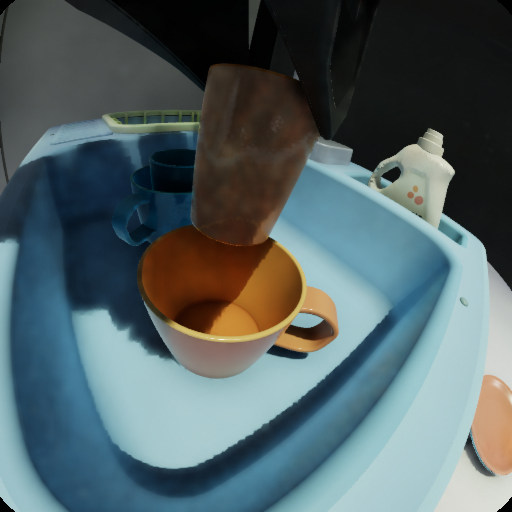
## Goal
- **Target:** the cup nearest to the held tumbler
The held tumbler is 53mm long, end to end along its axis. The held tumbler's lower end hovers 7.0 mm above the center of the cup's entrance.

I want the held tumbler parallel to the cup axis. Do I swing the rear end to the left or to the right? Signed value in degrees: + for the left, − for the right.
+6

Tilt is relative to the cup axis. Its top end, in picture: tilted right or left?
right

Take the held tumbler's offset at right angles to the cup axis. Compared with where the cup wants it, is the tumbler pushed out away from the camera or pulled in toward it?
Pushed out

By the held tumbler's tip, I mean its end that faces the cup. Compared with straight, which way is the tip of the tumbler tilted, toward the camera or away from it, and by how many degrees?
Toward the camera, 5°

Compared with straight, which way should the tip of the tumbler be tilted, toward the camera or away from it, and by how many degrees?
Away from the camera, 5°
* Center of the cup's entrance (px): [223, 266]
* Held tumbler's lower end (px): [230, 225]
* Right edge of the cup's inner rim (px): [301, 276]
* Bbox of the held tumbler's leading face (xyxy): [190, 207, 268, 247]
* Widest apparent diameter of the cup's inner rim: 161 px
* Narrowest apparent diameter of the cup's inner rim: 110 px
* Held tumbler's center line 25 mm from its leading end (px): [248, 161]
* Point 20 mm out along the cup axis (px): [231, 214]
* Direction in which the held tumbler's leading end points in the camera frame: [-0.29, 0.81, 0.51]
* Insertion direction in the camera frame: [-0.18, 0.78, 0.60]
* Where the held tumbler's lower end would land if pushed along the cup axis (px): [227, 240]
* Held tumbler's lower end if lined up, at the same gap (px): [226, 250]
